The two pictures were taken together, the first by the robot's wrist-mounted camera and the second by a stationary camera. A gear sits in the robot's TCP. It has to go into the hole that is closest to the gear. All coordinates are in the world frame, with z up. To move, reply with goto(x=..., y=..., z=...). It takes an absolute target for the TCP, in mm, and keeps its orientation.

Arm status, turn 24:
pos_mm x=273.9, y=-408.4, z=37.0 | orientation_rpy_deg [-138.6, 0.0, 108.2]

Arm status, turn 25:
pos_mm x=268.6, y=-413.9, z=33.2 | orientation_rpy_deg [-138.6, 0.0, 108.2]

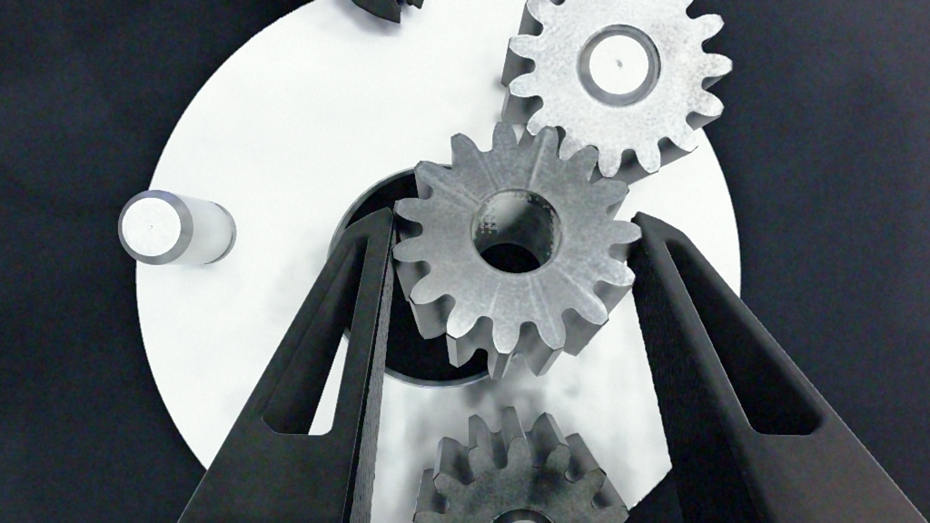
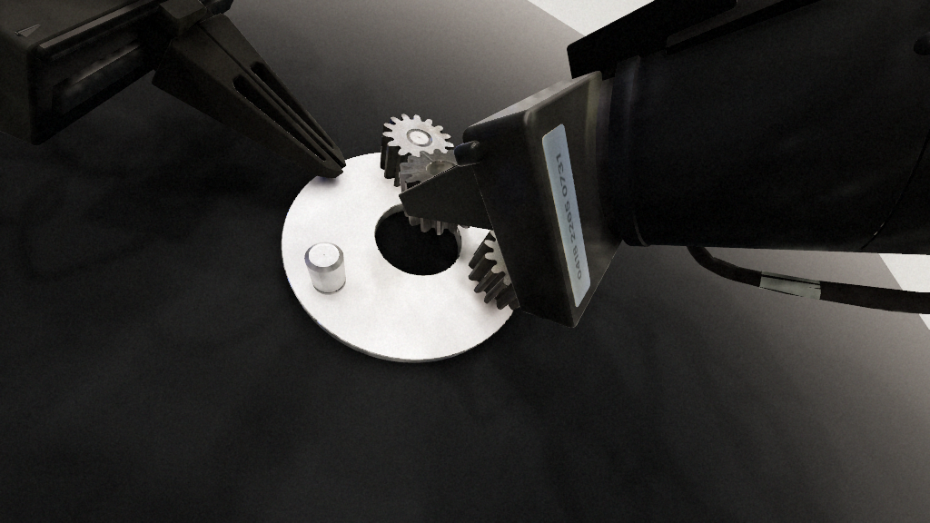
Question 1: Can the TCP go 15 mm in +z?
goto(x=268.6, y=-413.9, z=48.2)
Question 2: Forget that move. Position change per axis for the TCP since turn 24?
x=-5.3, y=-5.5, z=-3.8
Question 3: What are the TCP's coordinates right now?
x=268.6, y=-413.9, z=33.2
